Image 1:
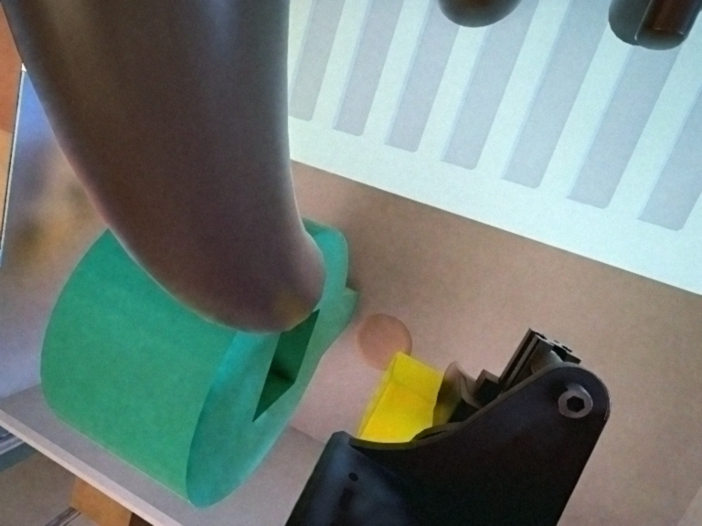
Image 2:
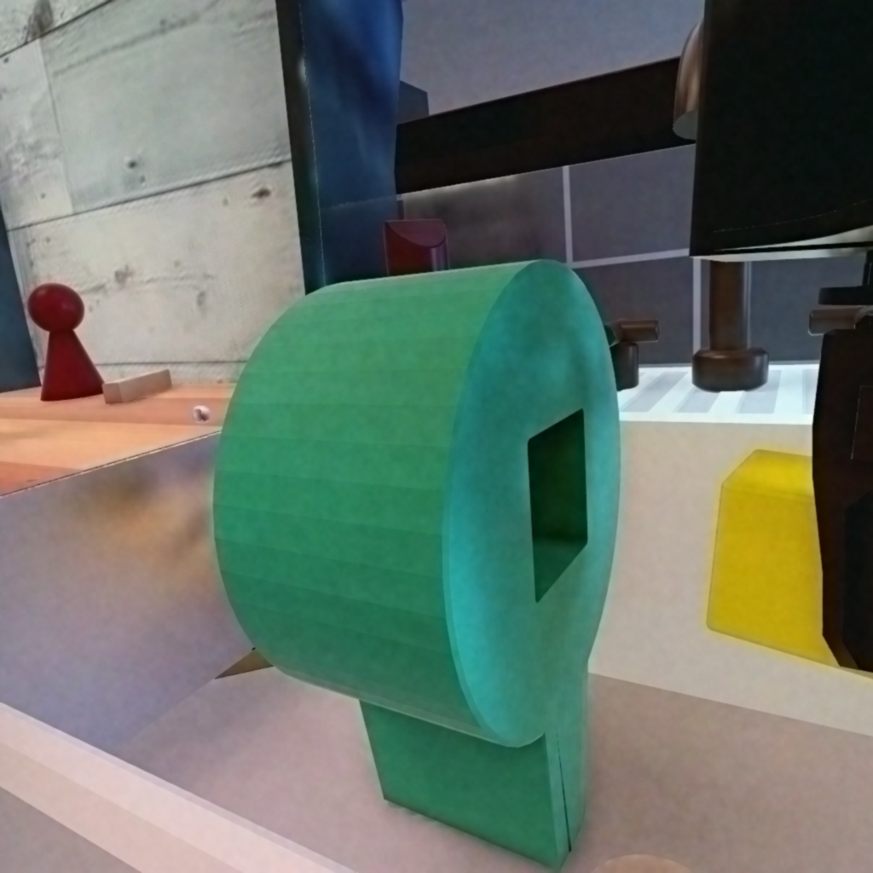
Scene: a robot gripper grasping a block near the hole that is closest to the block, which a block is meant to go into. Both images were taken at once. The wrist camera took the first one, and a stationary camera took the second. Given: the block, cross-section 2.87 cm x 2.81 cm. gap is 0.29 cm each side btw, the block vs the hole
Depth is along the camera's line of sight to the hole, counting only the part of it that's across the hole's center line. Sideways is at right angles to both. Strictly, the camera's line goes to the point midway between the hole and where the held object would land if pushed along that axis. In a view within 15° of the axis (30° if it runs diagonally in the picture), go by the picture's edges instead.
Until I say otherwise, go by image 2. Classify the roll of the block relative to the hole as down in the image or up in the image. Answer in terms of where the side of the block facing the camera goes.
up
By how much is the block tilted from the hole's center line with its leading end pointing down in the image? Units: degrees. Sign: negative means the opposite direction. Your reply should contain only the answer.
-6.4
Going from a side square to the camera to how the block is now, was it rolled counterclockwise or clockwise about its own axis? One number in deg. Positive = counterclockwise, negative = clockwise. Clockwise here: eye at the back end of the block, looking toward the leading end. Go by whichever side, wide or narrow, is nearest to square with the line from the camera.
20.1
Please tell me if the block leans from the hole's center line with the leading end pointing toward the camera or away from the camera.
away
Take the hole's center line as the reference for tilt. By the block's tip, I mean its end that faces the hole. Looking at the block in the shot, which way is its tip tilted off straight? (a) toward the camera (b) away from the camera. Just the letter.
b
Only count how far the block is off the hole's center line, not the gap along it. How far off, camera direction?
1 mm too far from the camera.
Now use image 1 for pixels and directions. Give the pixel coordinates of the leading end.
(376, 396)
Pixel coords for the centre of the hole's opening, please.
(289, 360)
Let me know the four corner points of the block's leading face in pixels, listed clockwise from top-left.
(397, 349), (390, 378), (350, 452), (365, 410)
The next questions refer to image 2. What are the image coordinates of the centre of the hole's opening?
(561, 498)
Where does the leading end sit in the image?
(730, 532)
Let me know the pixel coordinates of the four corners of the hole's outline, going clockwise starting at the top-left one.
(527, 440), (583, 407), (588, 542), (535, 605)
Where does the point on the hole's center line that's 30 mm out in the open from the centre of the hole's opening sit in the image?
(710, 511)
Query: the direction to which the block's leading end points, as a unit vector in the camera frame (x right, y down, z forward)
[-0.80, -0.14, 0.58]
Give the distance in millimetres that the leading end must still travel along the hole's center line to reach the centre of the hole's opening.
34 mm
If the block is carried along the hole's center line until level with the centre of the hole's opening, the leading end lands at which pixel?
(562, 515)
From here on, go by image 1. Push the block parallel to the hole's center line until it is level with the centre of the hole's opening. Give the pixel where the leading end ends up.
(293, 356)
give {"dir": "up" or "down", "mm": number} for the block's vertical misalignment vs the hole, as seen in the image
{"dir": "up", "mm": 2}
